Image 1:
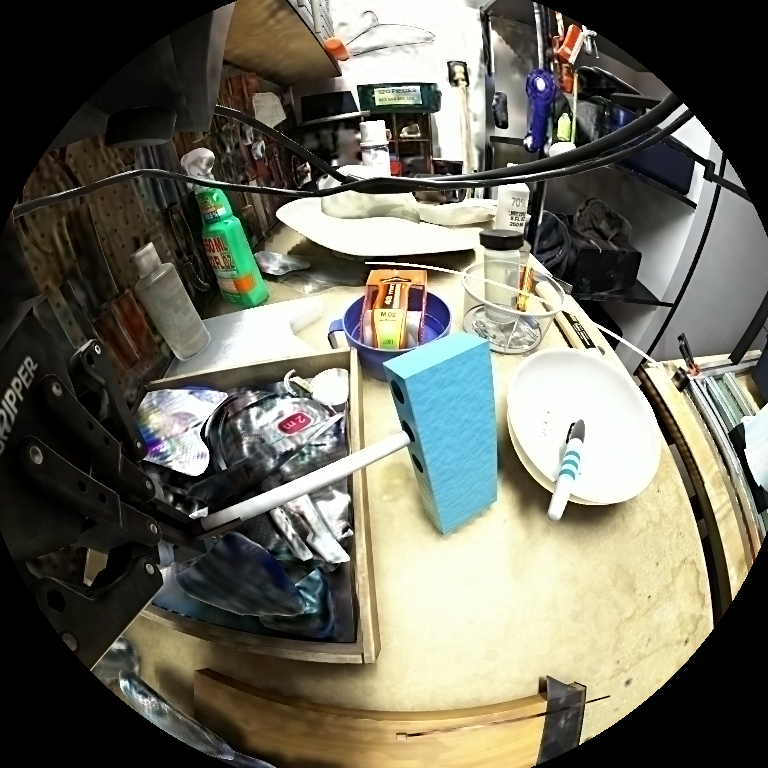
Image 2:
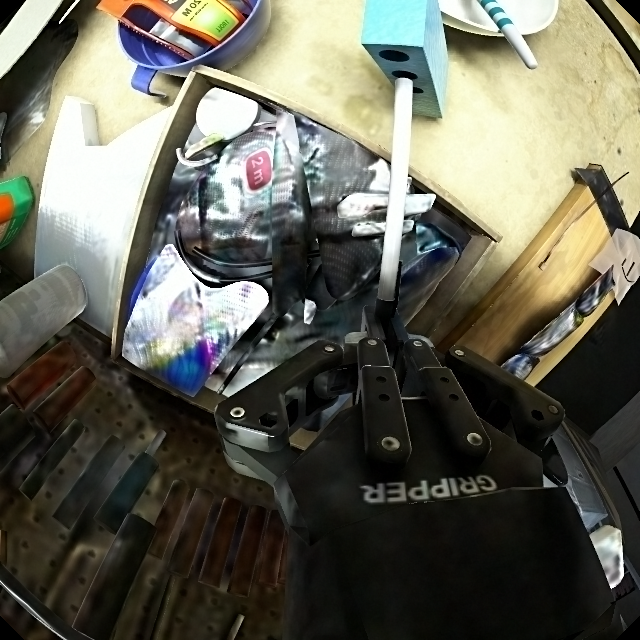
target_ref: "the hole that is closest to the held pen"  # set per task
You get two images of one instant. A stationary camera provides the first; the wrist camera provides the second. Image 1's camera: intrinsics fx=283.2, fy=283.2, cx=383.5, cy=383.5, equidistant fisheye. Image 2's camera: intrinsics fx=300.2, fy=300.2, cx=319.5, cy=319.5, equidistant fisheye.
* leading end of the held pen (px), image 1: [406, 437]
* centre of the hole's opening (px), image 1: [408, 431]
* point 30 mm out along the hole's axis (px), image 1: [355, 457]
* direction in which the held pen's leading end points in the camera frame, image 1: [0.86, -0.36, 0.35]
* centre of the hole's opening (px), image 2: [404, 75]
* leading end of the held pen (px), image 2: [404, 80]
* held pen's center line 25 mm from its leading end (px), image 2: [402, 126]
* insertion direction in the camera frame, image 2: [0.11, -0.87, -0.48]
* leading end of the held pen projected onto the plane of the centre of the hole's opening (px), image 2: [404, 77]
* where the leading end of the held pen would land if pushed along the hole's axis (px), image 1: [409, 435]
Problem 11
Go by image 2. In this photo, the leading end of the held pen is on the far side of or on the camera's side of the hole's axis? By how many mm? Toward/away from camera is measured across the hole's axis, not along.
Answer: 3.5 mm to the far side
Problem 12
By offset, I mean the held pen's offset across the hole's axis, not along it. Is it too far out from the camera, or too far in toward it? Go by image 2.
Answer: Too far out from the camera, 3.5 mm.
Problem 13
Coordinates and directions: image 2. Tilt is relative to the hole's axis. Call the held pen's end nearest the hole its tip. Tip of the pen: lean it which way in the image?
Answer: Right
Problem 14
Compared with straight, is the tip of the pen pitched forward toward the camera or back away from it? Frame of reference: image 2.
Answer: The tip is pitched back away from the camera.
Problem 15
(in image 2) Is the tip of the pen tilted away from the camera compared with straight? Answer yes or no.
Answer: yes
